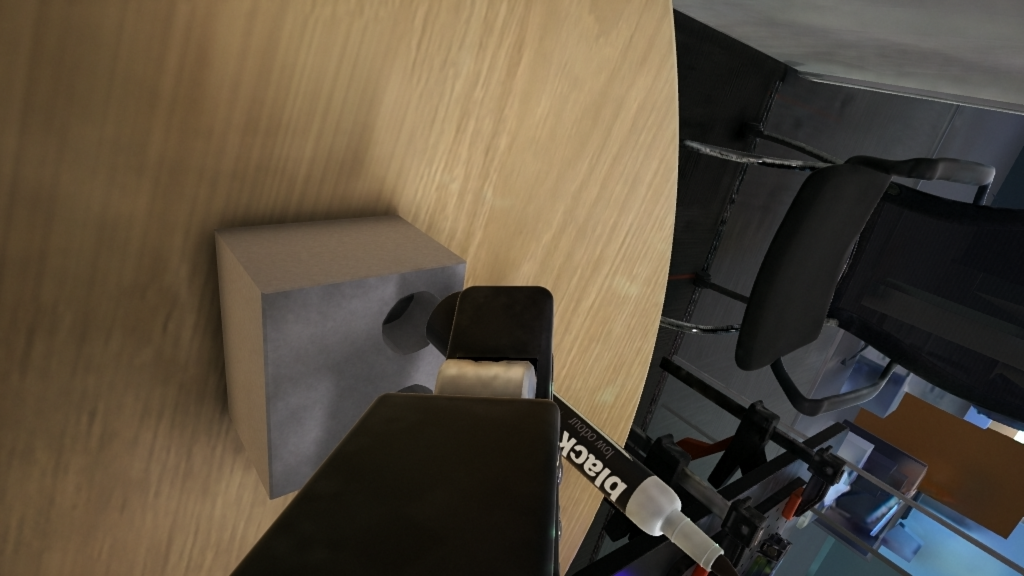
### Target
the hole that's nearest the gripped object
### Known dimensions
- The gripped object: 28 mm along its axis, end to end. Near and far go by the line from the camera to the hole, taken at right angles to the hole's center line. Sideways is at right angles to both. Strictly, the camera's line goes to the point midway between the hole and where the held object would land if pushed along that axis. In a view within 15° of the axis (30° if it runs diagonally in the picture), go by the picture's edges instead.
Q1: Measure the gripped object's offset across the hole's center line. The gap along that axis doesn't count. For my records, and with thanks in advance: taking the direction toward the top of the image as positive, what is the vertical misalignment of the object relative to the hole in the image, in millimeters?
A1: +7.2 mm

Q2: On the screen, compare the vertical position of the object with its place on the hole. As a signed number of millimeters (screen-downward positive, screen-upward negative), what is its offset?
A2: -7.2 mm

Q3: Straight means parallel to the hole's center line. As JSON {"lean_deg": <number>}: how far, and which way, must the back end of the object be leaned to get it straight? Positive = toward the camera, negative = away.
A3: {"lean_deg": 10.8}

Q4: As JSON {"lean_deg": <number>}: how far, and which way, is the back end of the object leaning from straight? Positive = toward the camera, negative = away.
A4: {"lean_deg": -10.8}

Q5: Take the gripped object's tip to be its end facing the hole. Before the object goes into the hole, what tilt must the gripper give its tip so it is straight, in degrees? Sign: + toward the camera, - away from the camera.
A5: -10.8°
